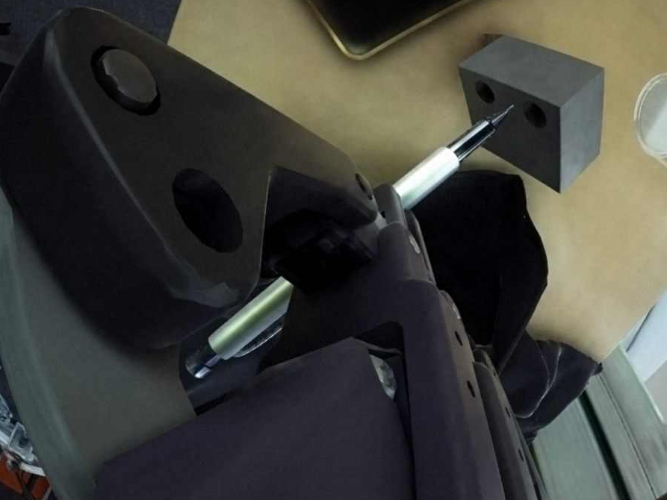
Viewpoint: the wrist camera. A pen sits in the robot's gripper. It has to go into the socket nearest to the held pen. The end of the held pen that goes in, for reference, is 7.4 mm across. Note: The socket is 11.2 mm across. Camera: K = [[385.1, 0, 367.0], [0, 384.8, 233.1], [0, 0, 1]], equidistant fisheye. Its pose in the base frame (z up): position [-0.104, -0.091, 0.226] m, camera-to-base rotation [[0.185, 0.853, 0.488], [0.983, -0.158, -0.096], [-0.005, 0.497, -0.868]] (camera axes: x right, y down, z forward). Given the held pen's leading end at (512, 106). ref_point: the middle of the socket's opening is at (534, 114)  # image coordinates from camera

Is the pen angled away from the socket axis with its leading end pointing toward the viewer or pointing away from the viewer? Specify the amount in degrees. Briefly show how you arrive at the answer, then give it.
Leading end at (512, 106)
50 mm back along its center line: (417, 184)
If it were straight, that would be at (415, 184)
The difference has a component of 1.1 px toward the viewer
At about 0.86 px/mm, that's 1.1 / 0.86 = 1.3 mm
Its back end leans asin(1.3 / 50) = 1° that way, so its leading end points away from the viewer
=> Away, 1°
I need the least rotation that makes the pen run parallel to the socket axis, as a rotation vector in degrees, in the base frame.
[2, 1, 0]
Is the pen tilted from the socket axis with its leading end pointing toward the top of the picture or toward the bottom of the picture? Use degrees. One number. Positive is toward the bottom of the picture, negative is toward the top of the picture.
-1
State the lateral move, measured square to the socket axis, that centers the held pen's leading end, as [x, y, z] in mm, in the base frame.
[8.4, 3.0, -0.7]
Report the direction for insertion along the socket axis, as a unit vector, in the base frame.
[-0.34, 0.85, -0.41]
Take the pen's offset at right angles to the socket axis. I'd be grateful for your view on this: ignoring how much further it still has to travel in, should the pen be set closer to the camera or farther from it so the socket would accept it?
farther
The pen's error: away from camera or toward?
Toward the camera.
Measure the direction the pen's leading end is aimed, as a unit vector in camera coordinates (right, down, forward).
[0.76, -0.63, 0.13]
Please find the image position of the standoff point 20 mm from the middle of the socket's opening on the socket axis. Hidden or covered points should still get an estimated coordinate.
(502, 141)
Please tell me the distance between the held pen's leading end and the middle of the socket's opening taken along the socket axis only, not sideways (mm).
8.9 mm
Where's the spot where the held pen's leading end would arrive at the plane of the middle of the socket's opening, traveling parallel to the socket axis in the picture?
(527, 95)
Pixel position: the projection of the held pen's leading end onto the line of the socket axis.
(520, 126)
